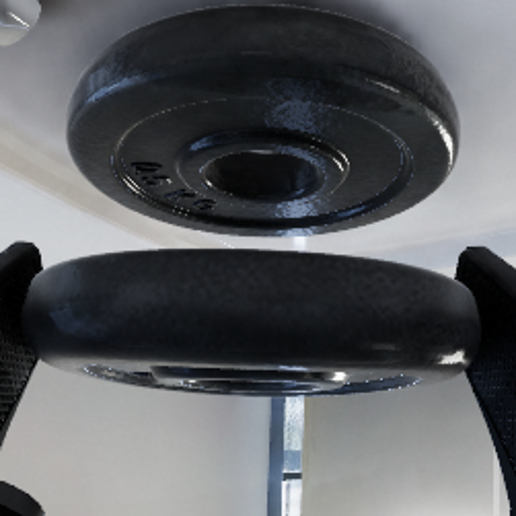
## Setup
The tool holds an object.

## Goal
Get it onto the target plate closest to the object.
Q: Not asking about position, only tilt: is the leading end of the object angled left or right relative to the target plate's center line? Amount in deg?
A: 0°
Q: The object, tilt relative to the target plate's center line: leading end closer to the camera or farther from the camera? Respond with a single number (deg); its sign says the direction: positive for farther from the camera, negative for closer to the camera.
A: +1
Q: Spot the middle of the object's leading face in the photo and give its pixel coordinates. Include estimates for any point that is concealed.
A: [251, 312]
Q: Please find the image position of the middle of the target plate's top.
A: [259, 181]
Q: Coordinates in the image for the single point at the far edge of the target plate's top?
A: [256, 240]
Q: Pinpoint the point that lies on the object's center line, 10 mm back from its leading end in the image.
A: [250, 357]
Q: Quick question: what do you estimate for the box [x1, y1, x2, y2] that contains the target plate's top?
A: [70, 72, 450, 240]
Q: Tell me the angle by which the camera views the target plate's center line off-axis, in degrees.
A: 66
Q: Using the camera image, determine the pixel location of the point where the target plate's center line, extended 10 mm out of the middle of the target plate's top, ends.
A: [257, 221]
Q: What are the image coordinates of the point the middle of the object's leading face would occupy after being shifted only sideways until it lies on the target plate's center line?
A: [253, 312]
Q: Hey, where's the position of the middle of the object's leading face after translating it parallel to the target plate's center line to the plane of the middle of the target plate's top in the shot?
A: [257, 181]
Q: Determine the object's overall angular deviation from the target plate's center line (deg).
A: 2
